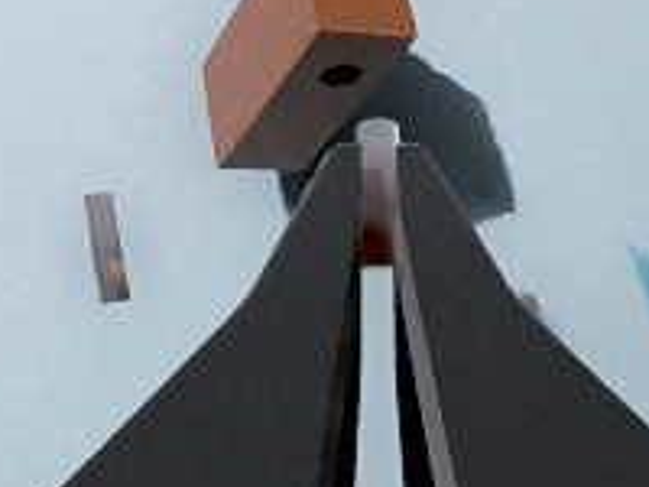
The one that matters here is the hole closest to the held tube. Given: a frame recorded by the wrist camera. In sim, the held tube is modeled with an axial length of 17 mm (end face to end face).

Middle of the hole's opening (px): [340, 75]
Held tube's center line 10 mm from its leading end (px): [378, 207]
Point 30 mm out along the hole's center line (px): [399, 327]
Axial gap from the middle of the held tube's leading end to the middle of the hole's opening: 5 mm
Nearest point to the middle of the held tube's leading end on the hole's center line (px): [349, 113]

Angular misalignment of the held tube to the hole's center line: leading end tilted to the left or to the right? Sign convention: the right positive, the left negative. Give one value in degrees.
12

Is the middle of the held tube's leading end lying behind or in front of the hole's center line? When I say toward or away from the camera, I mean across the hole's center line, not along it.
Behind

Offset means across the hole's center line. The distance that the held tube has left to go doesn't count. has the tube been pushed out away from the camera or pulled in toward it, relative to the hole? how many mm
pushed out away from the camera, 5 mm

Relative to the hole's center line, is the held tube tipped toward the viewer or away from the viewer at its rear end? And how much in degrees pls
1° toward
